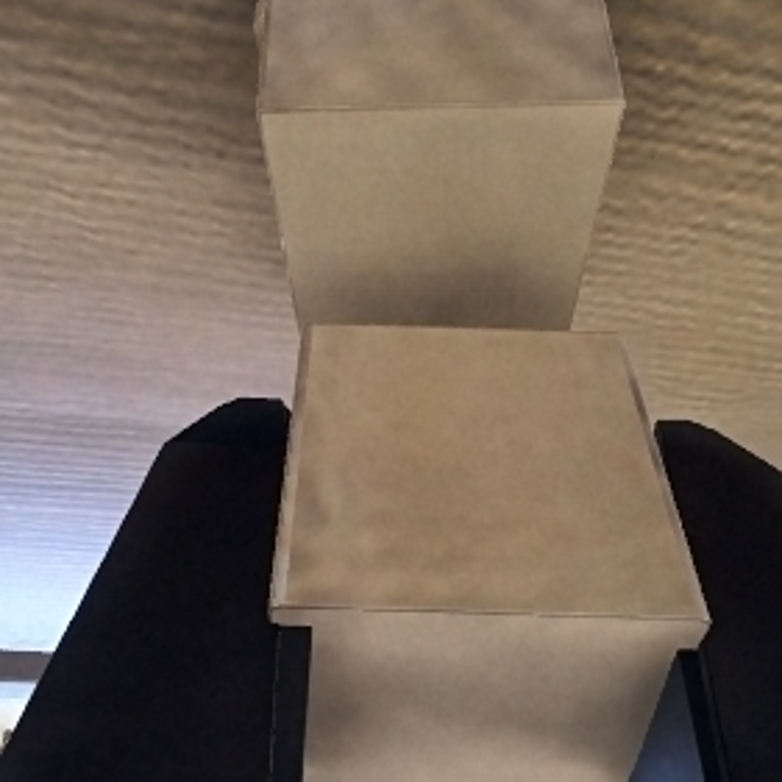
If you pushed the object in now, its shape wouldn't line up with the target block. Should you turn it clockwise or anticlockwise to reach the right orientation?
Turn it anticlockwise.
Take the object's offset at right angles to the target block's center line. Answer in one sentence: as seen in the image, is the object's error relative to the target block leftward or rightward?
Its error is rightward.
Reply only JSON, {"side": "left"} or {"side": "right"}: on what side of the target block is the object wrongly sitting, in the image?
{"side": "right"}
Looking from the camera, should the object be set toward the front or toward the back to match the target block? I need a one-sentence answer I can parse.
It should be set toward the front.
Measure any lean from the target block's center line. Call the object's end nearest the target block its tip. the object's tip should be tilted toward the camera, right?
yes
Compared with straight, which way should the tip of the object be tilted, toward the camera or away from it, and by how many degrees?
Toward the camera, 15°
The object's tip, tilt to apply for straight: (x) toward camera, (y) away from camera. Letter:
x
